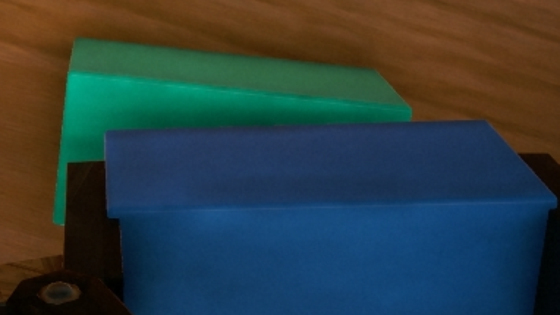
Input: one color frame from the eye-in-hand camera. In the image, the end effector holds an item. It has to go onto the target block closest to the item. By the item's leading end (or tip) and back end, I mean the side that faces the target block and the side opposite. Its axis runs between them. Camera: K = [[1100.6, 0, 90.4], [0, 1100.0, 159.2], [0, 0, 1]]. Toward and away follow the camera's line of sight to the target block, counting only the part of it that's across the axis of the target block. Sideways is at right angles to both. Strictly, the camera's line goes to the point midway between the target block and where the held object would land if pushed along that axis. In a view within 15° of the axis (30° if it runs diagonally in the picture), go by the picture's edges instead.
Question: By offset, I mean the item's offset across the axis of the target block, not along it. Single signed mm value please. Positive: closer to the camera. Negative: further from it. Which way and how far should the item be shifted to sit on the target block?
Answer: 3.4

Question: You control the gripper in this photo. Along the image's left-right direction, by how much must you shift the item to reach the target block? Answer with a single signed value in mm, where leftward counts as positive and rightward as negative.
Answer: +7.6 mm

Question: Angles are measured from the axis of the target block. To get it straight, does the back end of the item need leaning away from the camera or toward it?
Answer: Toward the camera

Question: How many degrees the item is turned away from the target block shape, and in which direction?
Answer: 8° counterclockwise

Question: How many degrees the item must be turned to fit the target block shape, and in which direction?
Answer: 8° clockwise

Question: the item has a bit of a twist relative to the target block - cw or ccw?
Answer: ccw
